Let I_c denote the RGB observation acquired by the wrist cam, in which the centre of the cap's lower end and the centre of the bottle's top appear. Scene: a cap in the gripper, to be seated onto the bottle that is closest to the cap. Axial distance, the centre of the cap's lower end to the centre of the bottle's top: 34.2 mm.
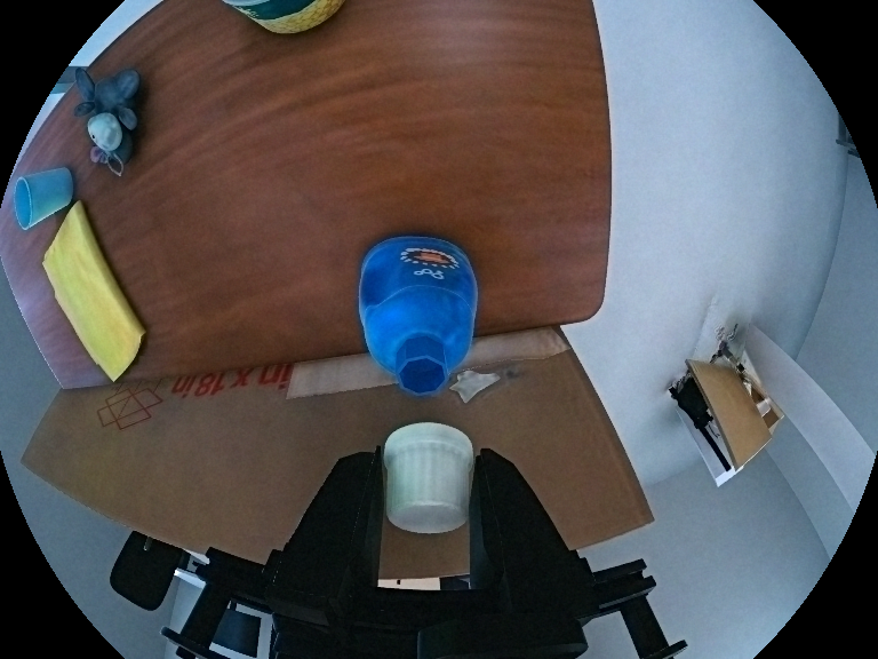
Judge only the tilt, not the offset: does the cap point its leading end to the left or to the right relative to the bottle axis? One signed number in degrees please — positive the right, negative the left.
+4
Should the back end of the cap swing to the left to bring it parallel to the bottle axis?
no
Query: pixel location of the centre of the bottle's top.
(422, 376)
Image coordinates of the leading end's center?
(428, 448)
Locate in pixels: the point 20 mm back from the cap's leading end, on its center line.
(427, 508)
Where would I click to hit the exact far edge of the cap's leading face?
(429, 471)
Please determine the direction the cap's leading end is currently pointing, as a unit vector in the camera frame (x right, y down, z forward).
[-0.01, -0.53, 0.85]
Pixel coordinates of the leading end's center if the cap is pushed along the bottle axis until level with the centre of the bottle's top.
(424, 375)
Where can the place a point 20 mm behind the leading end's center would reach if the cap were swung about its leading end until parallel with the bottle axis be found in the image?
(432, 508)
